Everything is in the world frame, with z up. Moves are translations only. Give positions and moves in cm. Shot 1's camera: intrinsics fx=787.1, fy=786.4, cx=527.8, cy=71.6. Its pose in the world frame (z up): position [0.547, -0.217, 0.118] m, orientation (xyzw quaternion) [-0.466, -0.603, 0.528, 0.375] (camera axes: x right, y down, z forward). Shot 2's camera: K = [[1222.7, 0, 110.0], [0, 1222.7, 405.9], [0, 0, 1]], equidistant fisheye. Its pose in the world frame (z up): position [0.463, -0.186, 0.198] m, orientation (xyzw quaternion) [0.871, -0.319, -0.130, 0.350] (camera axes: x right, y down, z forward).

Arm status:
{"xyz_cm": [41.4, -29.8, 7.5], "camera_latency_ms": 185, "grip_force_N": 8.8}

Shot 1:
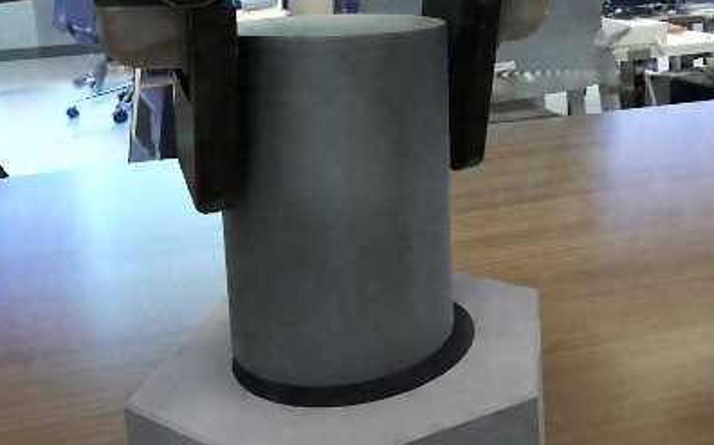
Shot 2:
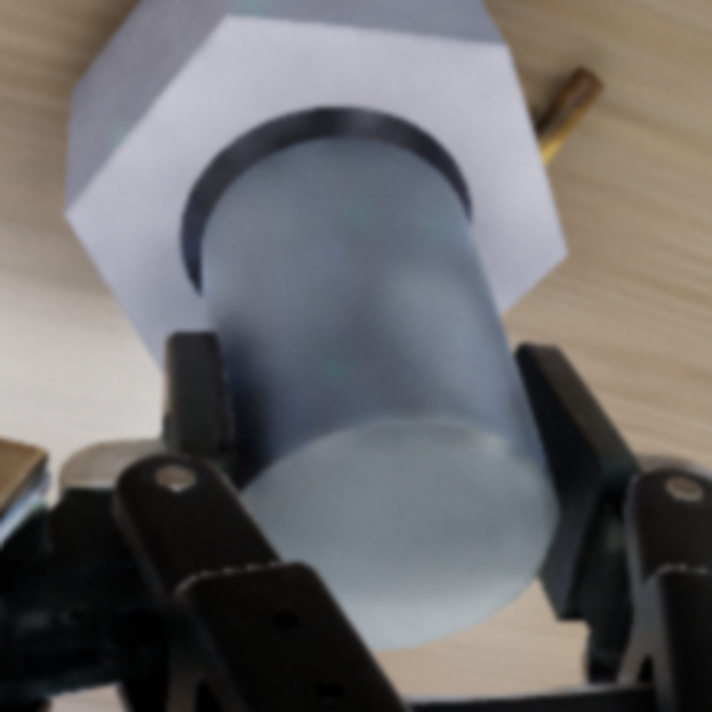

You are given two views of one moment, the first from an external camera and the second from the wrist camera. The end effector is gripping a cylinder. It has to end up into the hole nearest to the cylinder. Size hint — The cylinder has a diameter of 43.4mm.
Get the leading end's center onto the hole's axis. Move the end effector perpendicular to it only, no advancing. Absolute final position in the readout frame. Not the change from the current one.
[41.4, -29.5, 7.5]

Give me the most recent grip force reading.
8.8 N
